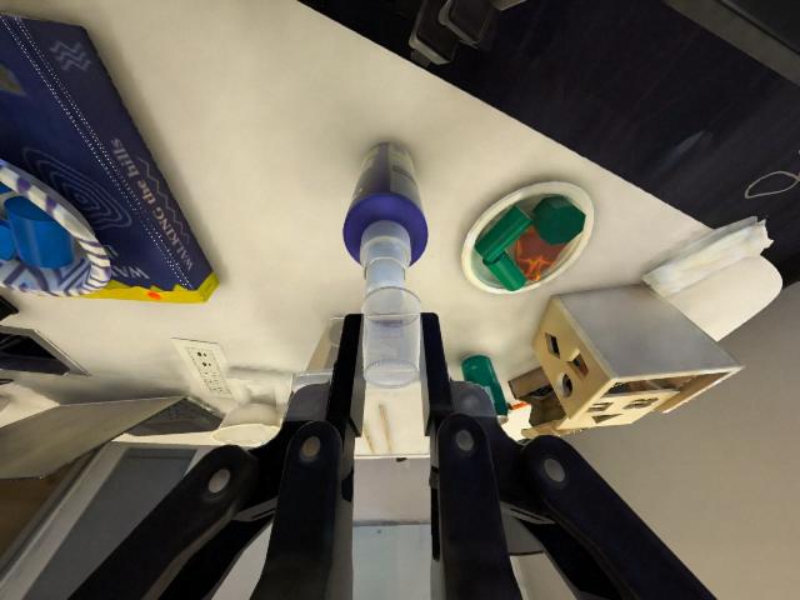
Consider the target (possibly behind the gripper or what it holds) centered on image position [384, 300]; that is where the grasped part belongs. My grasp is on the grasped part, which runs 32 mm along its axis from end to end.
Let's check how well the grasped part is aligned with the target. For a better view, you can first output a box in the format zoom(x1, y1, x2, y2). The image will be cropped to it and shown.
zoom(290, 250, 460, 420)
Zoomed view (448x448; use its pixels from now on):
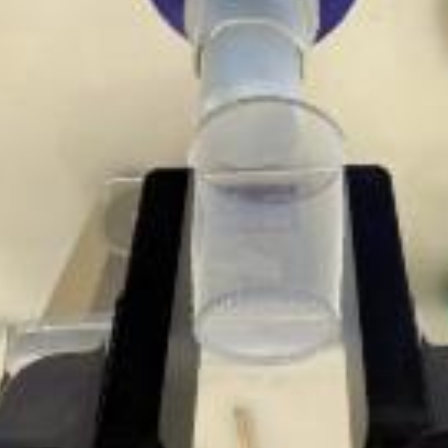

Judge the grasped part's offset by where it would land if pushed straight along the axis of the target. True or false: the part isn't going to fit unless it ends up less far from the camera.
True

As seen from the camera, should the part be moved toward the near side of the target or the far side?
near

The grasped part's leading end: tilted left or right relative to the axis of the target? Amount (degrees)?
right, 1°

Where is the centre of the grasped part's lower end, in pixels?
(268, 153)

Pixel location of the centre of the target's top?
(248, 133)

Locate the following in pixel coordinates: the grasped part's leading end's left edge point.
(189, 152)

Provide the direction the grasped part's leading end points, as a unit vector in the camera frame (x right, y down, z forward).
[-0.02, -0.70, 0.71]

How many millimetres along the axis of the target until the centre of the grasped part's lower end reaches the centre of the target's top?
2.0 mm

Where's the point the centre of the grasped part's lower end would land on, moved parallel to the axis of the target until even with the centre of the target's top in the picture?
(268, 145)

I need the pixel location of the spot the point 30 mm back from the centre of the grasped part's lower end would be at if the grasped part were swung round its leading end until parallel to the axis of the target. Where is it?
(269, 321)

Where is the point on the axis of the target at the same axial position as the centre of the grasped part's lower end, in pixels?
(247, 142)

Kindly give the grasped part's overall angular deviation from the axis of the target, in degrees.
1°
